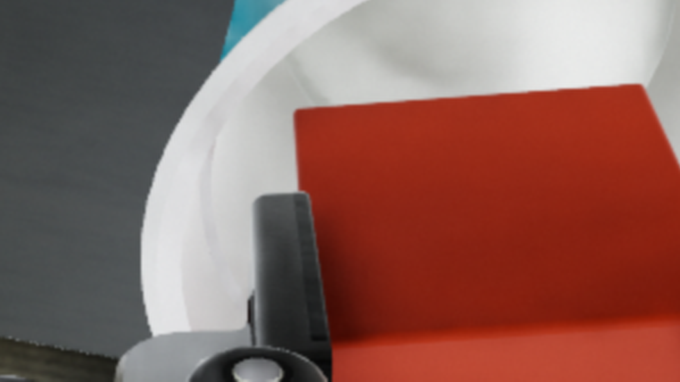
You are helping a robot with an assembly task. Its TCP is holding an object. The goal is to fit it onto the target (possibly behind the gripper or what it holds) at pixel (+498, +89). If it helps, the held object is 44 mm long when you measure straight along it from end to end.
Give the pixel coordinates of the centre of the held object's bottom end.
x=469, y=233
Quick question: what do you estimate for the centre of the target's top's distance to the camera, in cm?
22.8 cm
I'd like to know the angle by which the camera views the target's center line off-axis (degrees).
34.5
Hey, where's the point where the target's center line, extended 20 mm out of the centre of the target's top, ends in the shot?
x=521, y=169
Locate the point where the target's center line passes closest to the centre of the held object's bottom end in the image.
x=536, y=222
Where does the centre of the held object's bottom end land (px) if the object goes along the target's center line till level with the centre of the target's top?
x=440, y=100
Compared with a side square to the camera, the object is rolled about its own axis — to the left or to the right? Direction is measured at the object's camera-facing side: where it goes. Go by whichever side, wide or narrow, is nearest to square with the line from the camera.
right
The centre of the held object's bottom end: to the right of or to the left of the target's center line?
left
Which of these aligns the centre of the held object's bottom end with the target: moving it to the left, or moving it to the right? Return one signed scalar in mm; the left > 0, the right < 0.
-9
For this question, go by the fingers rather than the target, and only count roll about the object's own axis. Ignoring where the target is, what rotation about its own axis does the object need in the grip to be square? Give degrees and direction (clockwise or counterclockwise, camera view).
6.5° clockwise
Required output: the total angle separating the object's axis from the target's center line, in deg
1.2
